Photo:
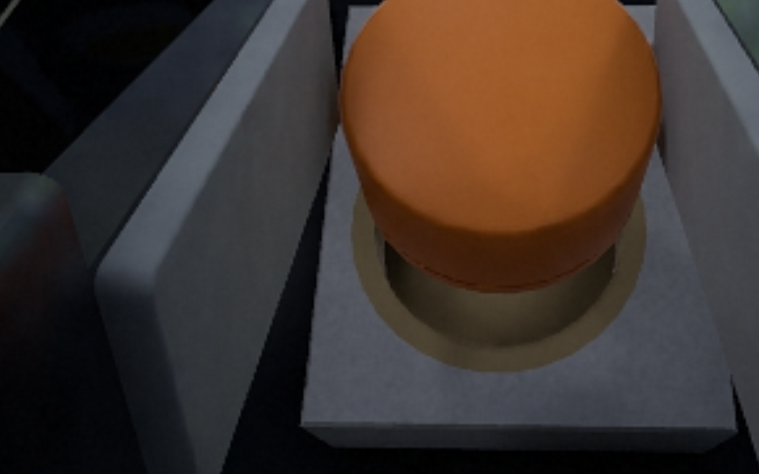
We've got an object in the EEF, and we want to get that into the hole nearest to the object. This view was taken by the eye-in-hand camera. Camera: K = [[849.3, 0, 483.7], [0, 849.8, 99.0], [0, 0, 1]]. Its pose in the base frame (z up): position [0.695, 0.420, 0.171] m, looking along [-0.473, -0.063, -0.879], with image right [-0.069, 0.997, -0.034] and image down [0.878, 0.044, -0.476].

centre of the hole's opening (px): [498, 221]
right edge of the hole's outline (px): [622, 215]
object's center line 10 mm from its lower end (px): [500, 117]
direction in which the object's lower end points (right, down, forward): [0.02, 0.48, 0.87]
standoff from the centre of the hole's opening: 31.4 mm
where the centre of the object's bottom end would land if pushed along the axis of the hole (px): [504, 245]
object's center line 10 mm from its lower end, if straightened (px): [499, 118]

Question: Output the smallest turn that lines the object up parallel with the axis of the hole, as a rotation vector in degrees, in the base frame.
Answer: [1, 1, 0]

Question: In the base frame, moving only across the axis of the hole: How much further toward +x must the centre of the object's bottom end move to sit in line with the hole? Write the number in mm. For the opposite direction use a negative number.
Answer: -3.8

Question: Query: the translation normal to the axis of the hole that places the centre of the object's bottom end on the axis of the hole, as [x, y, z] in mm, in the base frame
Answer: [-3.8, -1.2, 0.0]

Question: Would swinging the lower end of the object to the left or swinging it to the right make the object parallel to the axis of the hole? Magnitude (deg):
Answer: 1° right

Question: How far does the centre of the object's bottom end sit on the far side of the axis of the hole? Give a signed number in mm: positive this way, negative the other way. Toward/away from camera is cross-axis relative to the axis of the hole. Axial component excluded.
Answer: -3.9

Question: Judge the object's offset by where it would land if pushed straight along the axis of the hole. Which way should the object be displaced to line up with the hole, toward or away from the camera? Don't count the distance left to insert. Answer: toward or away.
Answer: away
